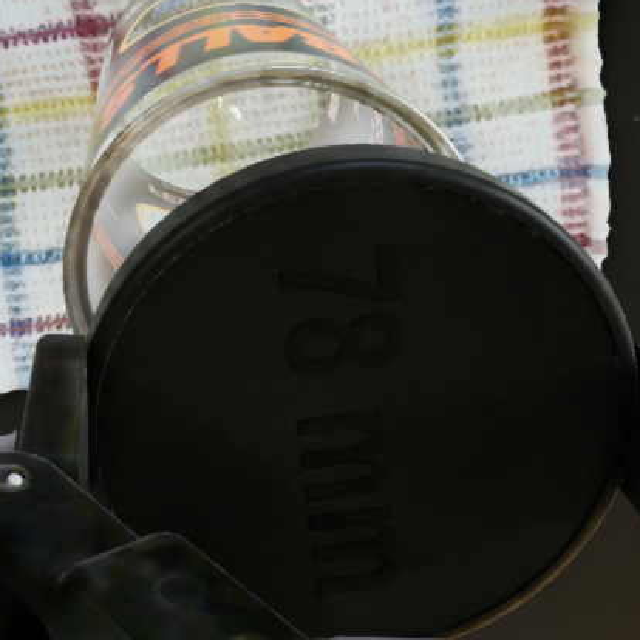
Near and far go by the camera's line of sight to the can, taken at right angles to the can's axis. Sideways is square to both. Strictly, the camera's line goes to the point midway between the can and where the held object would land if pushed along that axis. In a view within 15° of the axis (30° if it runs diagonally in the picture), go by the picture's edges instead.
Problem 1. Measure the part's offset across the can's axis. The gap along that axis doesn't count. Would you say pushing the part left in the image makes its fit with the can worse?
No
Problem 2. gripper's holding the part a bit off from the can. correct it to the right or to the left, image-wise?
to the left
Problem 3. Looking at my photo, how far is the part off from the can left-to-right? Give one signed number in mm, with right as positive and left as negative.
+4 mm
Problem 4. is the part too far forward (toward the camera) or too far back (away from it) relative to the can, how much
too far back, 8 mm
